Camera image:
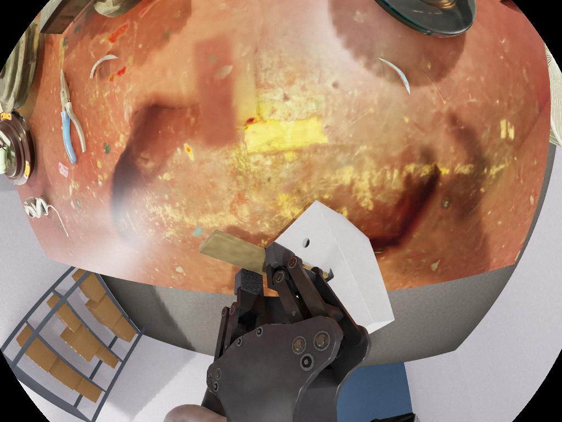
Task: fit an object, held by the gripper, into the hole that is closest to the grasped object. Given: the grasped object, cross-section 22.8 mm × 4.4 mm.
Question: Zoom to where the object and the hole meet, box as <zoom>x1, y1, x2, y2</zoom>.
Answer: <zoom>200, 200, 340, 340</zoom>
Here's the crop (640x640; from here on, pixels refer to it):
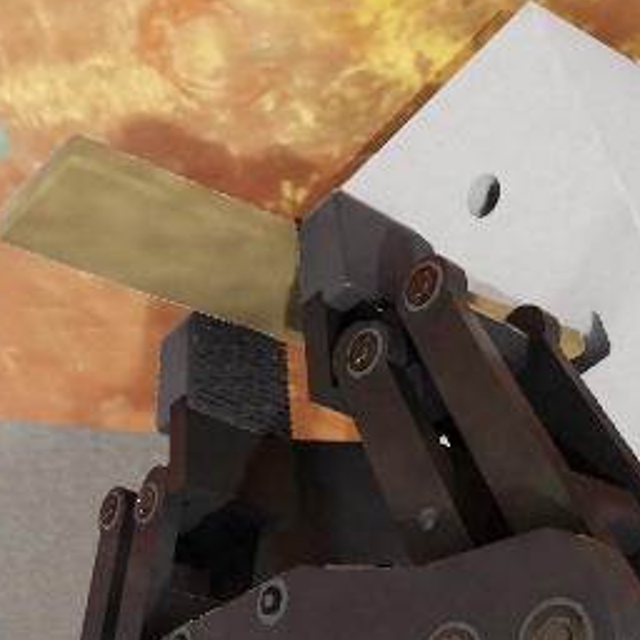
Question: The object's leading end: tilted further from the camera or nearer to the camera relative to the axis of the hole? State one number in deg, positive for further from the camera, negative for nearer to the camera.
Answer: 0
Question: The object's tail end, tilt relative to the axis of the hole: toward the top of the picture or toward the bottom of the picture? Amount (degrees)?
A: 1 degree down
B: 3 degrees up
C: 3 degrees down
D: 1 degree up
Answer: B
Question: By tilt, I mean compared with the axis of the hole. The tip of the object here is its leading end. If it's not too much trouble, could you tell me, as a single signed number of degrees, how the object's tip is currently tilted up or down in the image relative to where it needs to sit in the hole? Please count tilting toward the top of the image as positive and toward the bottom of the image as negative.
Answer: -3°
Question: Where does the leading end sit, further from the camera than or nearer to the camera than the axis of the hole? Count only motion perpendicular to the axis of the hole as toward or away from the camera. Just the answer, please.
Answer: Further
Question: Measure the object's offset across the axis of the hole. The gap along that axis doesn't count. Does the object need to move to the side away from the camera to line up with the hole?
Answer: No
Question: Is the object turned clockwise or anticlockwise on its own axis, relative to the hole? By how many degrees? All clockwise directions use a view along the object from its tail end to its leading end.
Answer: Clockwise, 9 degrees
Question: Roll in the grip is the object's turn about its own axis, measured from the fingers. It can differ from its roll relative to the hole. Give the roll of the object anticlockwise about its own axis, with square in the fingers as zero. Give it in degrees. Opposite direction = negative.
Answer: -10
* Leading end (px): x=535, y=366
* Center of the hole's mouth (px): x=547, y=370
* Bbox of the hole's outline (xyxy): [487, 307, 614, 430]
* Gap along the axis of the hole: 1.4 mm
